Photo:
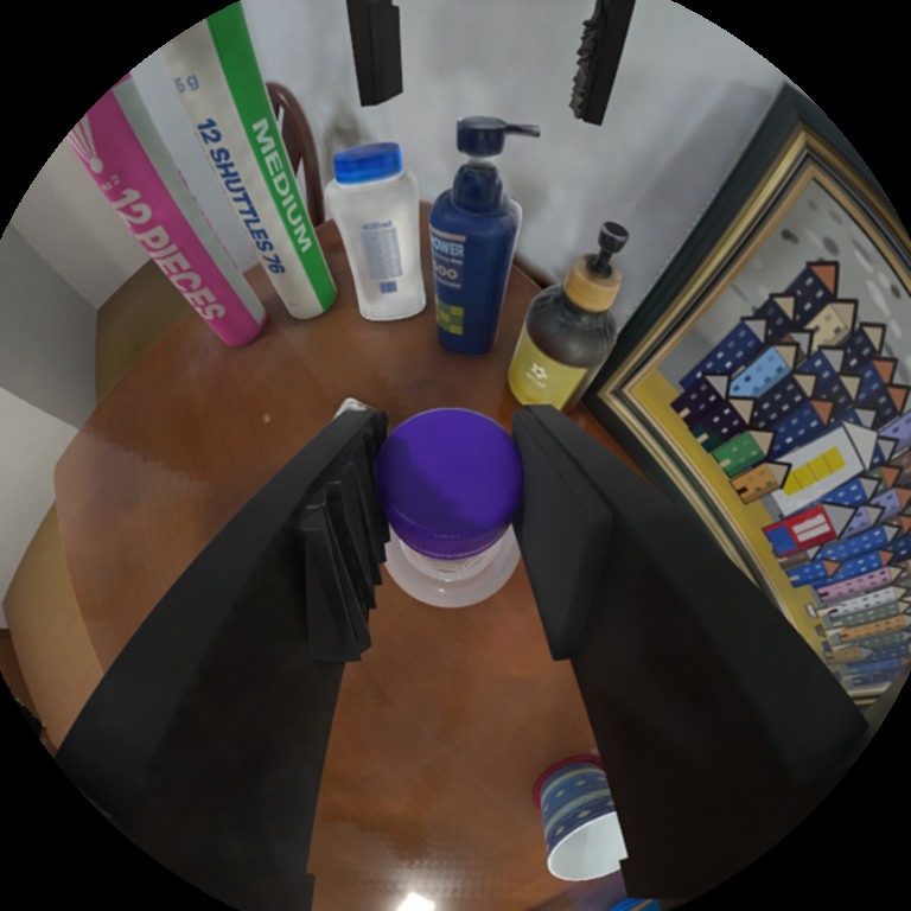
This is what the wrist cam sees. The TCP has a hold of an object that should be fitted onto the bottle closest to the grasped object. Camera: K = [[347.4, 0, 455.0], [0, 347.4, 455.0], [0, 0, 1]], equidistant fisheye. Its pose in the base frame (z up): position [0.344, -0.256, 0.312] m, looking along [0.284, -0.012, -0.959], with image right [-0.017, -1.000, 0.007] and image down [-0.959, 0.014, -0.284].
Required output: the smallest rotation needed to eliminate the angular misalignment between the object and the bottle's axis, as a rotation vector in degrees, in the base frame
[0, -16, 0]
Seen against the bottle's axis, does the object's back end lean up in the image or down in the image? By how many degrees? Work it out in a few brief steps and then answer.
Bottom at (450, 499)
10 mm back along its center line: (449, 479)
If it were straight, that would be at (449, 492)
The difference has a component of 12.7 px up in the image
At about 4.75 px/mm, that's 12.7 / 4.75 = 2.7 mm
Its back end leans asin(2.7 / 10) = 16° that way, so its bottom points down in the image
So: up, 16°
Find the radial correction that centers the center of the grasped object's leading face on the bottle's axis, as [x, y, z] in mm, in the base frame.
[-5.1, 0.4, 0.0]
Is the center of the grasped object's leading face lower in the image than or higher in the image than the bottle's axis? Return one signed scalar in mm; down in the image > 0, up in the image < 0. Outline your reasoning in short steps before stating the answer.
Bottom at (450, 499), bottle at (449, 523)
Gap along the axis ≈ 4.9 mm
Pushed straight on, it lands at (450, 502)
Its miss has a component of 20.4 px up in the image
Scale that way ≈ 4.03 px/mm
Offset = 20.4 / 4.03 = 5.1 mm
So: -5.1
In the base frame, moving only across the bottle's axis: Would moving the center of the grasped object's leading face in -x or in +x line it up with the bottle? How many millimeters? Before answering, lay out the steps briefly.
Move right ≈ -0.3 mm, along [-0.02, -1.00, 0.00]
Move down in the image ≈ 5.1 mm, along [-1.00, 0.02, 0.00]
x: -0.3 × -0.02 + 5.1 × -1.0 = -5.1 mm
So: -x, 5.1 mm
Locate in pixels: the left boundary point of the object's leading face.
(387, 499)
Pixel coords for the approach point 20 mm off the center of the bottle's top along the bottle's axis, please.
(447, 513)
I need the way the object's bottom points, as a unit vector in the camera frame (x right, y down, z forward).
[-0.01, 0.53, 0.85]
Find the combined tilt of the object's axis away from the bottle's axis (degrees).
16°
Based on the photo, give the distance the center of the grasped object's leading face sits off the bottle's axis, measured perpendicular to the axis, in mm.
5.1 mm
